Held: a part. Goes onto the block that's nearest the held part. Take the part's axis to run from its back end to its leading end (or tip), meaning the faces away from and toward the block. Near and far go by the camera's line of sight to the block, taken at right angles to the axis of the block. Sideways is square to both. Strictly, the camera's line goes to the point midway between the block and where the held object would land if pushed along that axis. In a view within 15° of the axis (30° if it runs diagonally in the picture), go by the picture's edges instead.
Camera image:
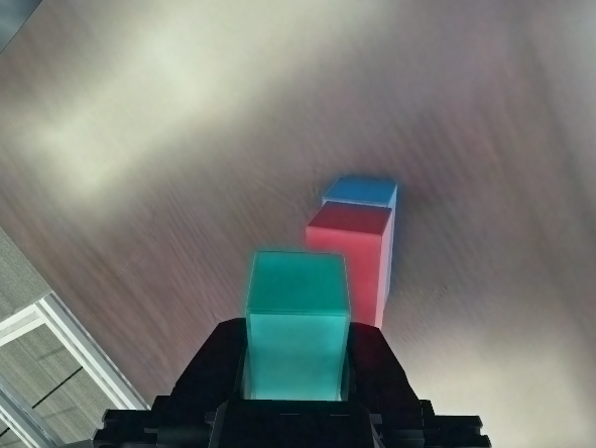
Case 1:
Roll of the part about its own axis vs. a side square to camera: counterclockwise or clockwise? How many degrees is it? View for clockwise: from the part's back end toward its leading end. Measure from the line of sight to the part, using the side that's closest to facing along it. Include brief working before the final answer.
Across its leading end, its midline runs from (258, 312) to (337, 314)
Square to the camera, that would run from (258, 312) to (337, 314)
So it's rolled about 0°
Answer: 0°
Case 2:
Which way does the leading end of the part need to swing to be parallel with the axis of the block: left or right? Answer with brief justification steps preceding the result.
Leading end at (298, 313)
20 mm back along its center line: (296, 357)
If it were straight, that would be at (278, 347)
The difference has a component of 21.1 px right
At about 3.0 px/mm, that's 21.1 / 3.0 = 7.0 mm
Its back end leans asin(7.0 / 20) = 20° that way, so its leading end points left
Answer: right
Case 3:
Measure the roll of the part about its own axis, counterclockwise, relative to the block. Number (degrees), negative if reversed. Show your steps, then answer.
Across its leading end, its midline runs from (258, 312) to (337, 314)
Matched to the block, that would run from (258, 314) to (337, 312)
So it's rolled about 4° clockwise
Answer: -4
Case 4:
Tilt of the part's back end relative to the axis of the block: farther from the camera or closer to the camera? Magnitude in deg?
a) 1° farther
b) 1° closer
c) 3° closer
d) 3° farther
d
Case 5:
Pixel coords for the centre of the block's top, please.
(340, 299)
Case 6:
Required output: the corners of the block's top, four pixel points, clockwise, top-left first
(305, 225), (383, 235), (371, 365), (305, 350)
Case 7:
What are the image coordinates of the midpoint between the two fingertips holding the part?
(297, 337)
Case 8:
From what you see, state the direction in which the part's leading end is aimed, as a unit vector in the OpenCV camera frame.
[-0.01, -0.63, 0.78]
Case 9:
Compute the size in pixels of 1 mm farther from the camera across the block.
2.1
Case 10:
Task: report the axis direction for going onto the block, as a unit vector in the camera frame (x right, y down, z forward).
[0.30, -0.45, 0.84]
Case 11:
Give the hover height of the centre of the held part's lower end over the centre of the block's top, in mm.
14.6
